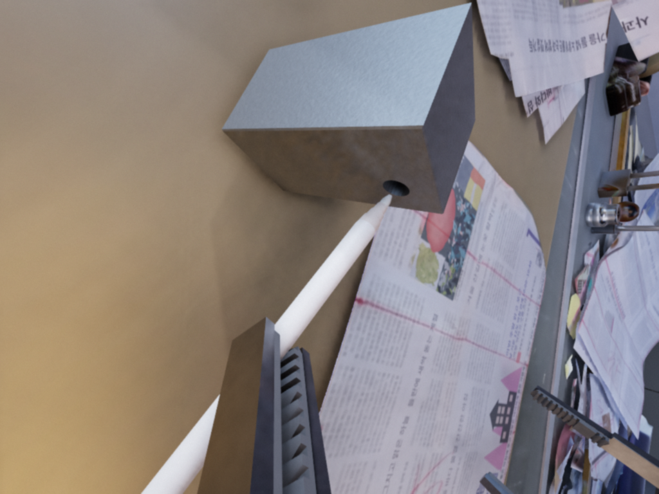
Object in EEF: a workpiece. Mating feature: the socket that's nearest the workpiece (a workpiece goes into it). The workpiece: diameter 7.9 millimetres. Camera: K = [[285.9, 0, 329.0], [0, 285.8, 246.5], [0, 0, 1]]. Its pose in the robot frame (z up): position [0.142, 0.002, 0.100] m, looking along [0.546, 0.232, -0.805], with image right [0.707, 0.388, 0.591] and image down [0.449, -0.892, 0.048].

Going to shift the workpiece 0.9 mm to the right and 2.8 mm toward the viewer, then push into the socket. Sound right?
No. Tilt the workpiece's rear end 13° to the right and 10° away from the viewer, pivoting on its leading end. Then make that move, and guide it straight in.
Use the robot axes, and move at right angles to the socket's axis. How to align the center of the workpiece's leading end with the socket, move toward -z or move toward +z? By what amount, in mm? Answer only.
+z, 2.7 mm
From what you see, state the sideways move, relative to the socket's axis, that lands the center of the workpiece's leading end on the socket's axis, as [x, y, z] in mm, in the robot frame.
[-1.2, 0.0, 2.7]
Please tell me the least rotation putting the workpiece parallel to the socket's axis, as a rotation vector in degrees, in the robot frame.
[-1, 0, 16]
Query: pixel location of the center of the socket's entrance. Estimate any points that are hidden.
[396, 188]
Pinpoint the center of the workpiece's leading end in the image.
[390, 195]
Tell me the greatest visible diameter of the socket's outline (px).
28 px
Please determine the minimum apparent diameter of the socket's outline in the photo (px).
14 px
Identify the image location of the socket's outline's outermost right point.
[409, 193]
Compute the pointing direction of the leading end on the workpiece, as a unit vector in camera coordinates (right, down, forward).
[0.58, -0.73, 0.36]
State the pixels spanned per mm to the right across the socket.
2.7
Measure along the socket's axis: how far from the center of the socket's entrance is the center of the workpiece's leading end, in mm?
1.9 mm
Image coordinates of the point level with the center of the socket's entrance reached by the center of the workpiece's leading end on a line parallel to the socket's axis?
[392, 191]
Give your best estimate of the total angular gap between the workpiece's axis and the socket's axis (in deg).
16°
